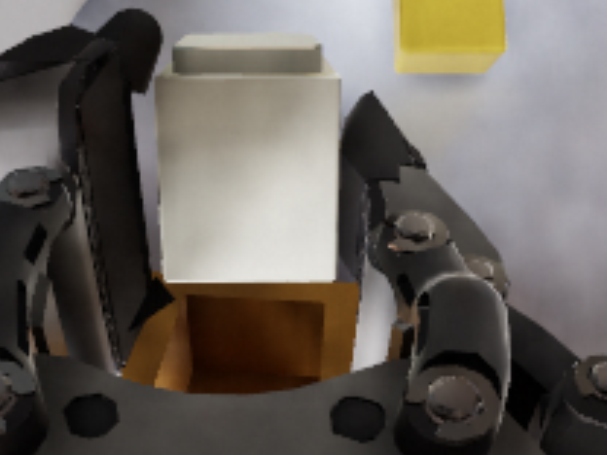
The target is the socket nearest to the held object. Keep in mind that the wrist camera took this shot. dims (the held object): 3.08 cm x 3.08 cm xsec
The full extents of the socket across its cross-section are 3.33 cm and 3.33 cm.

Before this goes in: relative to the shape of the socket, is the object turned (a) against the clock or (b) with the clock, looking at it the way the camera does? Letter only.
a
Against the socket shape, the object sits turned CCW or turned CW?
CCW
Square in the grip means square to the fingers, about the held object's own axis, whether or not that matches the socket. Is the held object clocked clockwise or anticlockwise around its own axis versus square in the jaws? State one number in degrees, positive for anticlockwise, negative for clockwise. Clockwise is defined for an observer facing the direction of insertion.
0
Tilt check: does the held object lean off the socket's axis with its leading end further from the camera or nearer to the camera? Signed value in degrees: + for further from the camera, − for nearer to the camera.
-13
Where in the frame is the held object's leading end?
(250, 250)
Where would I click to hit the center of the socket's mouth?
(244, 345)
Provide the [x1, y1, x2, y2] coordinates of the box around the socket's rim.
[152, 294, 325, 405]
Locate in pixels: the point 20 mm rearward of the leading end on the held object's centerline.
(249, 151)
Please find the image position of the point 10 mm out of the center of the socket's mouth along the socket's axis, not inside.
(242, 310)
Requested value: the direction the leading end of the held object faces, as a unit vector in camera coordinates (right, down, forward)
[0.00, 0.98, 0.20]
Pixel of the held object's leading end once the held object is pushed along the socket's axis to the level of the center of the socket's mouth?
(254, 346)
